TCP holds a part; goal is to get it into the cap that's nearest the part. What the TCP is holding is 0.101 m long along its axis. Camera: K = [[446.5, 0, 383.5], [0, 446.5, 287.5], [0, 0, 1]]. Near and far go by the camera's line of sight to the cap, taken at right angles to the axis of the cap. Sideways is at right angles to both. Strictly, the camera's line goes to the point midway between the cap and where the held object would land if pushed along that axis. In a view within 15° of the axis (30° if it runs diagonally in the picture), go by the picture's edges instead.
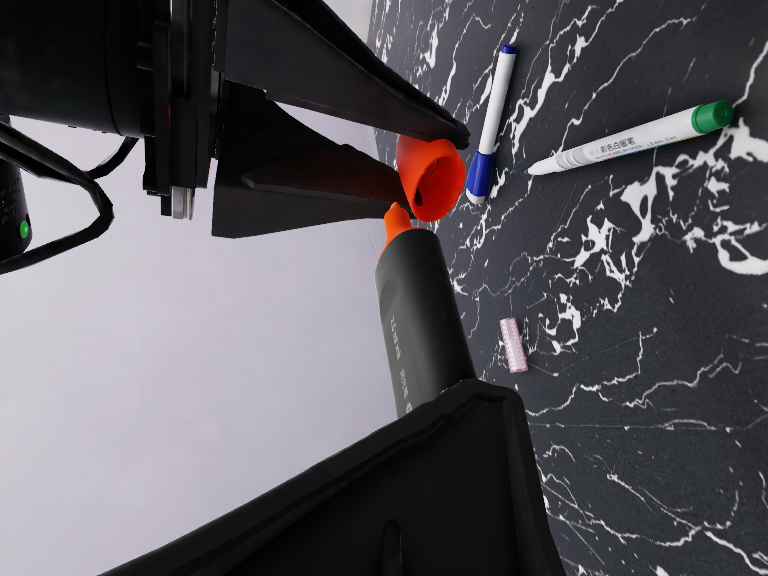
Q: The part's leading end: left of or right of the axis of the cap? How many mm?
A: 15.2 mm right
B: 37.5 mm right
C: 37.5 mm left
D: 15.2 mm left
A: D

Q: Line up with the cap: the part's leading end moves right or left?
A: Right

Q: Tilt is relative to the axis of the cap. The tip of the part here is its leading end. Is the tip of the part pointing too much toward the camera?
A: Yes

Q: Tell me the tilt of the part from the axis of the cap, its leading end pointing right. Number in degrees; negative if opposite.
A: 5

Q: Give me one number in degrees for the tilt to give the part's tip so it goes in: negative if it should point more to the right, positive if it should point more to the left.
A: +5°

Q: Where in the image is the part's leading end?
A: (393,204)

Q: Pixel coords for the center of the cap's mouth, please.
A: (438,190)

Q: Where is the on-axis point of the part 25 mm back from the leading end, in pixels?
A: (405,258)

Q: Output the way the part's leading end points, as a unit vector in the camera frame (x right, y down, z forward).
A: [-0.12, -0.75, 0.65]

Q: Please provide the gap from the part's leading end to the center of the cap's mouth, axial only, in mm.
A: 2.9

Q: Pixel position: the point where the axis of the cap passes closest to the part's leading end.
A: (440,194)

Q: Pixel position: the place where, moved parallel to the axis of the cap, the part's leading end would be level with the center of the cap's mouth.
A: (391,199)
